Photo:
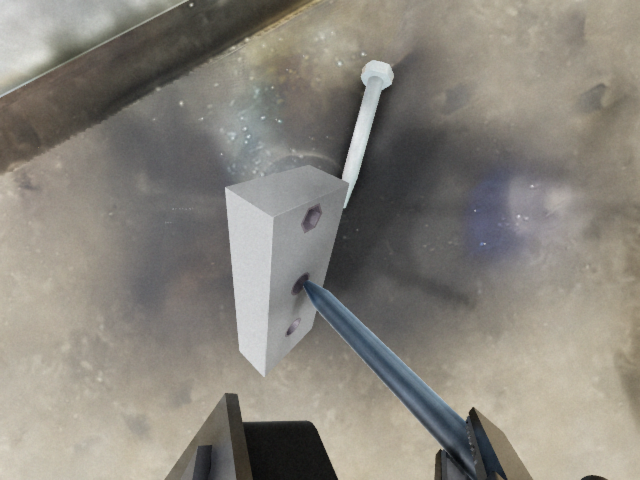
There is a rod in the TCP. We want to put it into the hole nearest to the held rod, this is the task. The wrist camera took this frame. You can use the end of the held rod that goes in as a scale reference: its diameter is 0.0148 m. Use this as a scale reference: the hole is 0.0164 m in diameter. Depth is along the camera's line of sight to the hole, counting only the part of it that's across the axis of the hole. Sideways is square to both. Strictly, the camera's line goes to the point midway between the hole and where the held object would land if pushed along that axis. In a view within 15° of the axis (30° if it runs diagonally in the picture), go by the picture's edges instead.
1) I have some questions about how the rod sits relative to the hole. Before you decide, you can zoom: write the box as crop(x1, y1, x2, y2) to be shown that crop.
crop(270, 240, 370, 340)
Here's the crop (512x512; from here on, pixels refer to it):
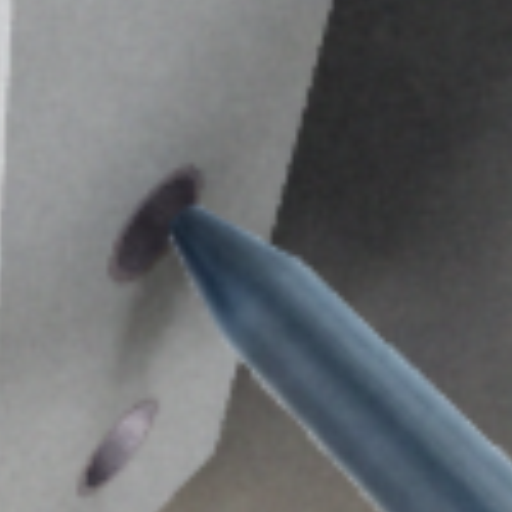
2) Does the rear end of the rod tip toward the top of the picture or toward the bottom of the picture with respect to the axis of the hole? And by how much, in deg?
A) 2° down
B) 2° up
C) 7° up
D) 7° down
D
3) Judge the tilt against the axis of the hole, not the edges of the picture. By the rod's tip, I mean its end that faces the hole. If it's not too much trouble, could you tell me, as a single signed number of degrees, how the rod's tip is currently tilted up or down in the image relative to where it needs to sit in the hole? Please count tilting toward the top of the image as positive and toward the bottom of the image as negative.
+7°
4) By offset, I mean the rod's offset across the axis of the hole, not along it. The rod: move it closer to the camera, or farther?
Closer
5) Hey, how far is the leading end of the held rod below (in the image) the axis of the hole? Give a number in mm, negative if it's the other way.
-2.8
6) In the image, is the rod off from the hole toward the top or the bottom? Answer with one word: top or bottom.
top
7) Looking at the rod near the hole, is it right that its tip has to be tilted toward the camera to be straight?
Yes
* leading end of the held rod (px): (182, 219)
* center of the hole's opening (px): (157, 225)
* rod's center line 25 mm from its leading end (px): (290, 329)
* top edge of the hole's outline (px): (191, 178)
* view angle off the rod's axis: 54°
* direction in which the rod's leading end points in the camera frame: [-0.61, -0.46, 0.64]
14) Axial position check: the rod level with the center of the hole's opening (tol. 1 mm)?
yes
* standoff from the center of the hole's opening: 0.7 mm
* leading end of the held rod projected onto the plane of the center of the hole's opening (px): (178, 216)
